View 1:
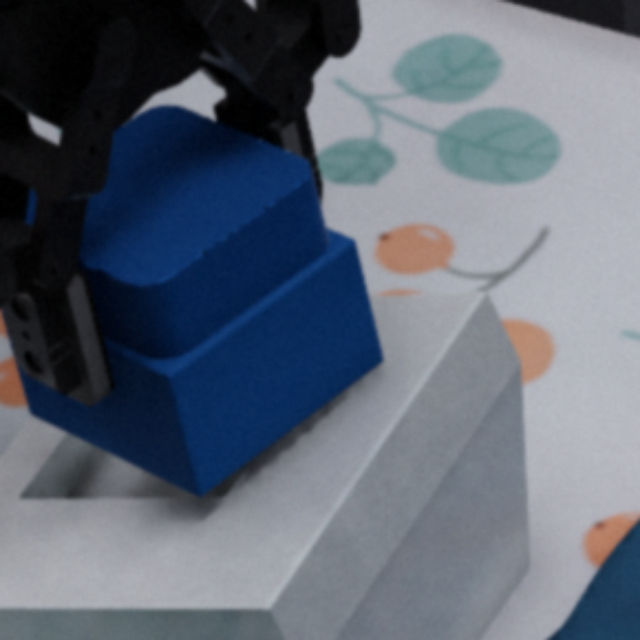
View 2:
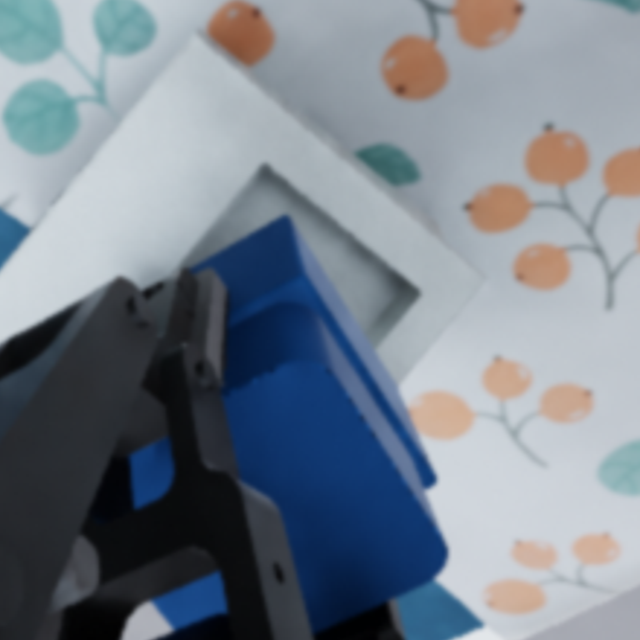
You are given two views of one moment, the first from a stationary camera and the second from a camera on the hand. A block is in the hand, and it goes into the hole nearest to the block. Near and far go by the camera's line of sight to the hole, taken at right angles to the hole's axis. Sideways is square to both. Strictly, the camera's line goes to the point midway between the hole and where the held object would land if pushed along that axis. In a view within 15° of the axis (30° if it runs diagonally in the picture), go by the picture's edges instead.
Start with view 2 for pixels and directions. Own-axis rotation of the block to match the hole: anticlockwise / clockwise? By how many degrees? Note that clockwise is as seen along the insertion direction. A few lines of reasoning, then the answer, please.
Across its leading end, its midline runs from (156,401) to (344,301)
Matched to the hole, that would run from (178,423) to (322,276)
So it's rolled about 18° clockwise
=> 18 degrees anticlockwise
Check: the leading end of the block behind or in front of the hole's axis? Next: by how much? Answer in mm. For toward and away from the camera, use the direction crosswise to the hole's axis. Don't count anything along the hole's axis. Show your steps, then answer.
View 2: leading end at (247,352), hole at (277,309)
View 1: leading end at (206,389), hole at (181,413)
Let g be the gap along the axis, d the offset away from view 2's camera, and s the offset to the right in view 2
s ≈ -13.0 mm
In view 2 it looks 6.3 mm out along the axis: 0.37 g + 0.93 d + 0.08 s = 6.3
In view 1 it looks 2.5 mm out along the axis: 0.87 g + 0.15 d + 0.47 s = 2.5
Solving: g = 9.2 mm, d = 4.2 mm
=> 4.2 mm behind
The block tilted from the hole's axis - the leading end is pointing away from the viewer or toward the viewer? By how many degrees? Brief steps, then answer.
If it were straight, the block would be seen about 24° from end-on
It's seen about 33° from end-on
Its rear end leans 33 - 24 = 9° away from the viewer, so its leading end points toward the viewer
=> 9 degrees toward
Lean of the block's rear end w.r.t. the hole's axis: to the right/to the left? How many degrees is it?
9 degrees left
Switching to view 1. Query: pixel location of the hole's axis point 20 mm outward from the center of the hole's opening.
(148,350)
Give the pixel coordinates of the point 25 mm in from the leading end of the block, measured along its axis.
(185,306)
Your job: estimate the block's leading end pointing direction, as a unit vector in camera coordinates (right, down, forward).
[0.23, 0.82, 0.52]
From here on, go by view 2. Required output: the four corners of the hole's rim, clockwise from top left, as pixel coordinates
(263,161), (423,292), (289,453), (126,327)
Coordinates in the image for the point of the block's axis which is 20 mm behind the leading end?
(250,398)
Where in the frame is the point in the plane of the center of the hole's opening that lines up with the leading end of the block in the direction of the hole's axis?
(243,340)
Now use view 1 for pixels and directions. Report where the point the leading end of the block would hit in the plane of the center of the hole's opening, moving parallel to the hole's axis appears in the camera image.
(221,418)
